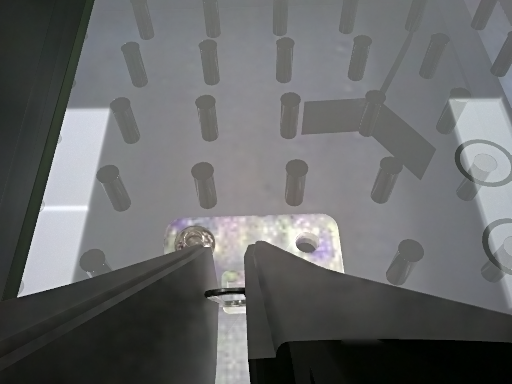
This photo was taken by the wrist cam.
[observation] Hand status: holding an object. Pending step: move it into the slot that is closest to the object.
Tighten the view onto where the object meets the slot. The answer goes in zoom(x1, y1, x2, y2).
zoom(120, 180, 320, 380)
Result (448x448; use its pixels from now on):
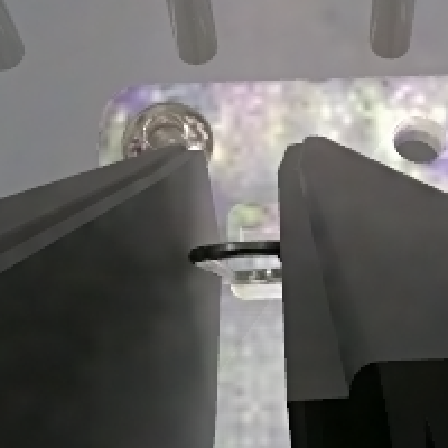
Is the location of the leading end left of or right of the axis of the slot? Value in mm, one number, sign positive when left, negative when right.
2.5
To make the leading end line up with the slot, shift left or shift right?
Right
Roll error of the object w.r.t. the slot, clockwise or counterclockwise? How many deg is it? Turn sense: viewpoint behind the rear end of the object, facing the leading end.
Counterclockwise, 1.7 degrees
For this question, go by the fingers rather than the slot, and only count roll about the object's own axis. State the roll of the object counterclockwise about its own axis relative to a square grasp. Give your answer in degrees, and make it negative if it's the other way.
0.4
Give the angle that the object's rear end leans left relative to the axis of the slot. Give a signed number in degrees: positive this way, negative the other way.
2.6
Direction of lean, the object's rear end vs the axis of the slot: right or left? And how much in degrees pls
Left, 2.6 degrees
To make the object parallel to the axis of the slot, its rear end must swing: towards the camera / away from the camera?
Away
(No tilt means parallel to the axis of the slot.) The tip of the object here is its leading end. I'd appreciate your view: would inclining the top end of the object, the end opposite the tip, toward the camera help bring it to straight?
No
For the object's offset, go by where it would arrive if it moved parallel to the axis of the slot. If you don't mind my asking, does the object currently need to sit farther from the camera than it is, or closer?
farther
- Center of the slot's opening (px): [296, 236]
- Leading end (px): [271, 279]
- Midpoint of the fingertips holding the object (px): [245, 193]
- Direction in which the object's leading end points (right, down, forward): [0.03, 0.27, 0.96]
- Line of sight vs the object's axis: 4.4 degrees
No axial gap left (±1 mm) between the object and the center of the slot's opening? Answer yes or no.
Yes
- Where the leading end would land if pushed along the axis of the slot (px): [271, 281]
